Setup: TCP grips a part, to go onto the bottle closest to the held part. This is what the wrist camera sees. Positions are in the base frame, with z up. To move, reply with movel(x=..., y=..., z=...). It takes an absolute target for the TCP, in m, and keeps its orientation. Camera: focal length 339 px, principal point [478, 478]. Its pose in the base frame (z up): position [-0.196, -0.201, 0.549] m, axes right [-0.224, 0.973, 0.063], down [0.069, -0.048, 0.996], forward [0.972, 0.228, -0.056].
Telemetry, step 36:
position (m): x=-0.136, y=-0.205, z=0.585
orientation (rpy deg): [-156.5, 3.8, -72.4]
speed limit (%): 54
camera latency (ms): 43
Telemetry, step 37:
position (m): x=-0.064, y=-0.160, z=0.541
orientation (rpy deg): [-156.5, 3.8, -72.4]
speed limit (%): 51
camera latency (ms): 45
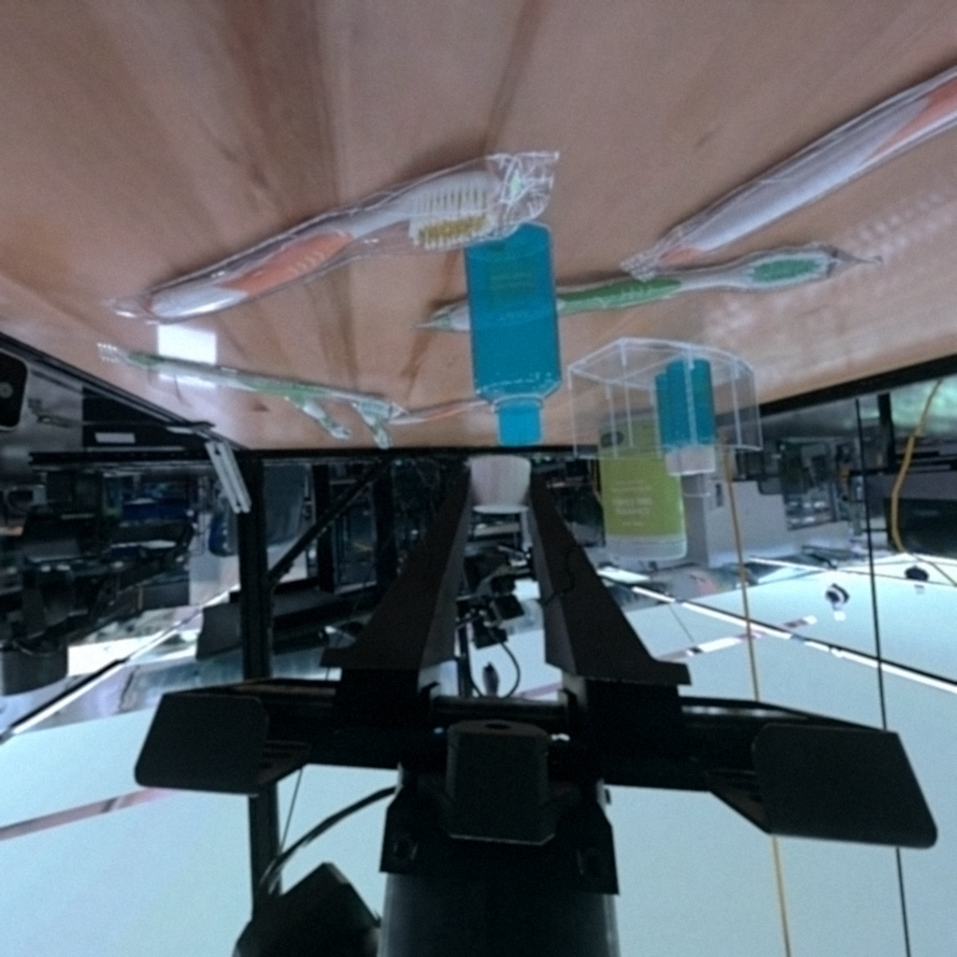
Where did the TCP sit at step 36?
x=-0.136, y=-0.205, z=0.585
